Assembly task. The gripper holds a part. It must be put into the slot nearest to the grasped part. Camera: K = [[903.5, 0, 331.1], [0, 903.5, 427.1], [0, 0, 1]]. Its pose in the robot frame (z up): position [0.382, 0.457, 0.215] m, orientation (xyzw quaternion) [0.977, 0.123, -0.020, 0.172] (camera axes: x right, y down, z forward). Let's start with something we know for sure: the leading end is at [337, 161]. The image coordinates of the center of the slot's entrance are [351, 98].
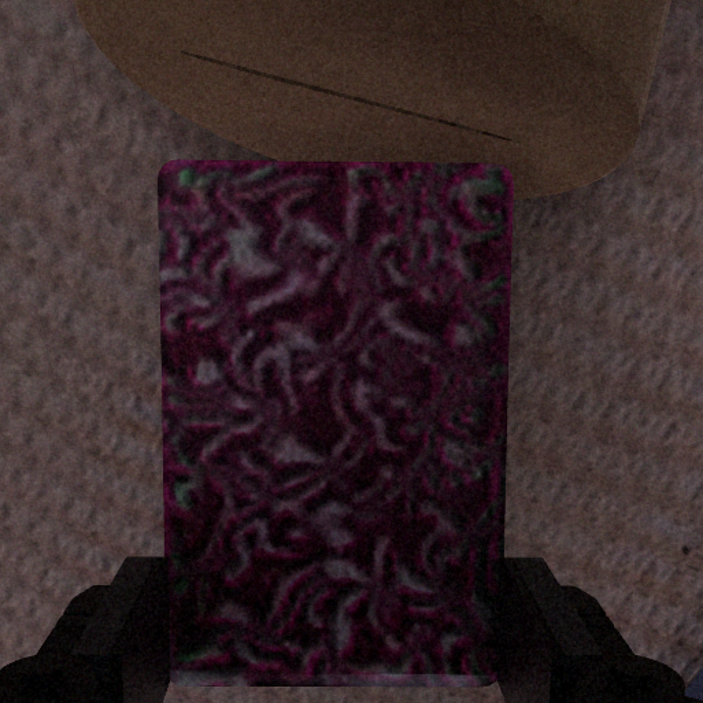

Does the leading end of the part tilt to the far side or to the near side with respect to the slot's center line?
near side
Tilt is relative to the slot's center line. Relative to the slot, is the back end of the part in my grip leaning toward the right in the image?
Yes
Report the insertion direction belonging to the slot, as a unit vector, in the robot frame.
[0.00, 0.93, -0.37]
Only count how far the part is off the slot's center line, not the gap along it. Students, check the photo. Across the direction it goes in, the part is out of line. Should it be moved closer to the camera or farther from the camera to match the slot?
Farther
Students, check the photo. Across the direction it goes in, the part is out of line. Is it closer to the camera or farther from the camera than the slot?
Closer
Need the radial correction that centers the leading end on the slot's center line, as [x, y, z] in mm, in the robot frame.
[-0.5, -1.7, -4.2]
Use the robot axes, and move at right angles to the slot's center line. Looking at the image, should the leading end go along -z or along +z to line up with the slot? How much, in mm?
-z, 4.2 mm
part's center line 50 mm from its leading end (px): [335, 471]
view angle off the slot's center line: 68.4°
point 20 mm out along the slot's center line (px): [322, 214]
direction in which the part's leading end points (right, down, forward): [0.01, -0.99, -0.11]
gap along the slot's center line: 12.3 mm
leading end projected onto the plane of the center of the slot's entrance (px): [356, 87]
